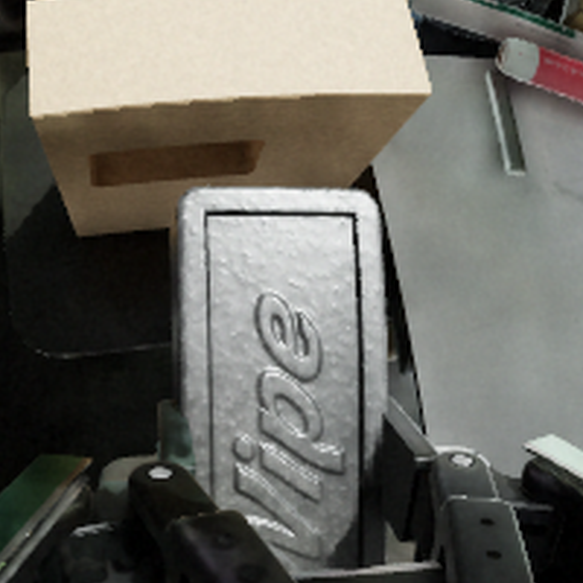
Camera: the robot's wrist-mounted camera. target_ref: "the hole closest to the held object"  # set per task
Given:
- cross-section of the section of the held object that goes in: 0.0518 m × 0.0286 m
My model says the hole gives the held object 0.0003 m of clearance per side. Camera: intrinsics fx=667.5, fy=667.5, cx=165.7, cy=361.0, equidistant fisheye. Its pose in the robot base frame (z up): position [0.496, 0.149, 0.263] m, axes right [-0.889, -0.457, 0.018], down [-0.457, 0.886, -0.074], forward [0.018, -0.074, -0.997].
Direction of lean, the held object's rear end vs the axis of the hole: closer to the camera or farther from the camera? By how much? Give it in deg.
farther, 1.2°
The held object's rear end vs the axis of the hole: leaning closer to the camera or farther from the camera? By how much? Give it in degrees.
farther, 1.2°
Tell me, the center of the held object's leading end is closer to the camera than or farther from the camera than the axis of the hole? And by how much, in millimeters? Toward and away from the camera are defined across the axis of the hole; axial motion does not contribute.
Hard to tell from this view: probably between 29.0 mm closer and 19.0 mm closer. I'd look again from closer, or from another side.
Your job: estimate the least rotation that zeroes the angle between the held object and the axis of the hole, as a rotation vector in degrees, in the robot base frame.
[2, 1, 5]
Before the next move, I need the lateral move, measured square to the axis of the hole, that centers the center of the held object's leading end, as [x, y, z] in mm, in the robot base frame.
[18.0, 11.8, -26.3]
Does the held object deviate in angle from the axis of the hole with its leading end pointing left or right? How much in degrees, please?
right, 5.2°
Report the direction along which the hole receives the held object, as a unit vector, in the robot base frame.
[0.55, -0.84, 0.00]
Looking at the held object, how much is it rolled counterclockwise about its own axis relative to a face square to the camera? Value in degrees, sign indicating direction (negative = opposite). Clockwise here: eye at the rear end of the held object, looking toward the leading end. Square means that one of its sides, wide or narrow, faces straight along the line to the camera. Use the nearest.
-10.2
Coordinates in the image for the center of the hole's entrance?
(174, 164)
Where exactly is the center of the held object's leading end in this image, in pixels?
(269, 197)
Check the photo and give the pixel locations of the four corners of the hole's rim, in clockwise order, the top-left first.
(84, 154), (267, 139), (252, 174), (92, 188)
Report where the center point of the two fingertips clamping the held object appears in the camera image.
(274, 426)
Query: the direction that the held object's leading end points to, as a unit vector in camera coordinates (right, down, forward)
[-0.02, -1.00, 0.04]
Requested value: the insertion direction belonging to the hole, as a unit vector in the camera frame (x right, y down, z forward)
[-0.11, -0.99, 0.07]
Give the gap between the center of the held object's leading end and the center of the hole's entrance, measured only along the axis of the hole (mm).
21.3 mm
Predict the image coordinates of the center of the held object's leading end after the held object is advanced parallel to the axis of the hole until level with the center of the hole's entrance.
(257, 123)
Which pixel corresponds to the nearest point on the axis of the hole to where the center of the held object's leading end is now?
(182, 231)
